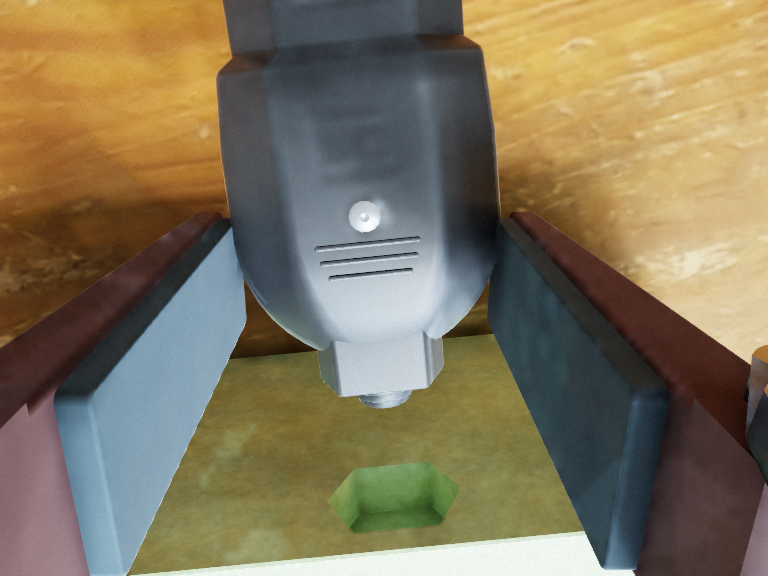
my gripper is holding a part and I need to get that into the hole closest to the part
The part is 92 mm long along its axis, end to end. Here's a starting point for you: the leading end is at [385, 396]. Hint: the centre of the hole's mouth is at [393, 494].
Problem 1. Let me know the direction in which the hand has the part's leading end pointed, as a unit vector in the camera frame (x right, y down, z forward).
[0.10, 0.94, 0.31]
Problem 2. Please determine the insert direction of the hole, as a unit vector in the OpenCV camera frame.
[0.09, 0.95, 0.31]
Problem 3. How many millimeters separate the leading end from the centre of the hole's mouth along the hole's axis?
23.4 mm
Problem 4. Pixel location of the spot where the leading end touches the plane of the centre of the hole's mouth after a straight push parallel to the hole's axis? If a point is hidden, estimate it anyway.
[395, 501]
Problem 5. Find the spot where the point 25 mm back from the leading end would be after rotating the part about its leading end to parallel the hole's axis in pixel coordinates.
[372, 266]
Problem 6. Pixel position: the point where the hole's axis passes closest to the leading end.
[383, 390]
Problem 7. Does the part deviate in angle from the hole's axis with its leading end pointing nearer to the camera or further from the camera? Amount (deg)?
0 degrees
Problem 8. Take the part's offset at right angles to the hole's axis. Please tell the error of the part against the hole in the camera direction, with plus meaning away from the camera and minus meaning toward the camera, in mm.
-2.3 mm
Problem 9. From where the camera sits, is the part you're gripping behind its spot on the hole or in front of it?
In front
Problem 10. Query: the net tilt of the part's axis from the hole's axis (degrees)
0
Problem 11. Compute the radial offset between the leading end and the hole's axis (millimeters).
2.3
